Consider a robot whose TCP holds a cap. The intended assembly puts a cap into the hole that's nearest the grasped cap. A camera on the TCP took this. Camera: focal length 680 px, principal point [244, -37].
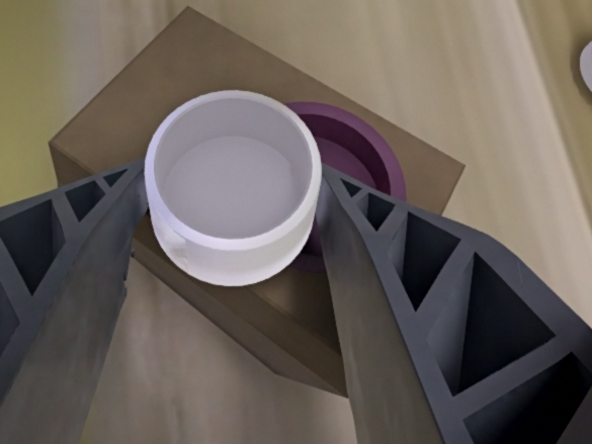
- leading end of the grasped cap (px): [232, 204]
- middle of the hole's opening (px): [314, 179]
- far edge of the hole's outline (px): [326, 116]
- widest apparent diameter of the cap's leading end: 163 px
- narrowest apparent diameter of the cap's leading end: 154 px
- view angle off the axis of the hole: 29°
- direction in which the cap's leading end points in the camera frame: [-0.02, 0.72, 0.70]
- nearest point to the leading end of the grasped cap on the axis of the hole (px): [324, 147]
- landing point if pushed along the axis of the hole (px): [228, 234]
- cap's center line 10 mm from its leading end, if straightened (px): [236, 175]

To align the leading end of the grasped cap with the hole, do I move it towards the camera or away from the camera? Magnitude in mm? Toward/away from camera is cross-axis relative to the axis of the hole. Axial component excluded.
away, 15.3 mm

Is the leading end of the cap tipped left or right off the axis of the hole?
right

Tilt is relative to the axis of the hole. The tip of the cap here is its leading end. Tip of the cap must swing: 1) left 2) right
1

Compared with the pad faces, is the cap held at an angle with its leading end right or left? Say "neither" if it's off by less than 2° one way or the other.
neither
